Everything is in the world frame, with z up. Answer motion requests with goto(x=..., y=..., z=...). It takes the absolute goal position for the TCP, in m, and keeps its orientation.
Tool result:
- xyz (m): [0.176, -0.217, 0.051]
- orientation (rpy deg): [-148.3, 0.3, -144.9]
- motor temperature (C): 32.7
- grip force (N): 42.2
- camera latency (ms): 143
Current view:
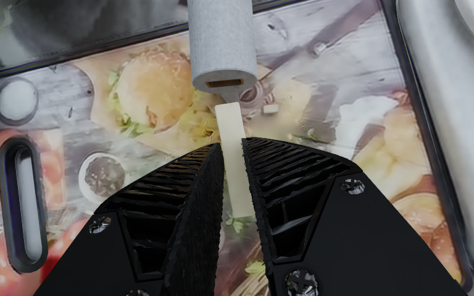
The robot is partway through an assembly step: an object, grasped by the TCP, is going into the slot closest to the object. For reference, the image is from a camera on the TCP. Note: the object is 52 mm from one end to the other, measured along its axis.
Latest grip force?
42.2 N
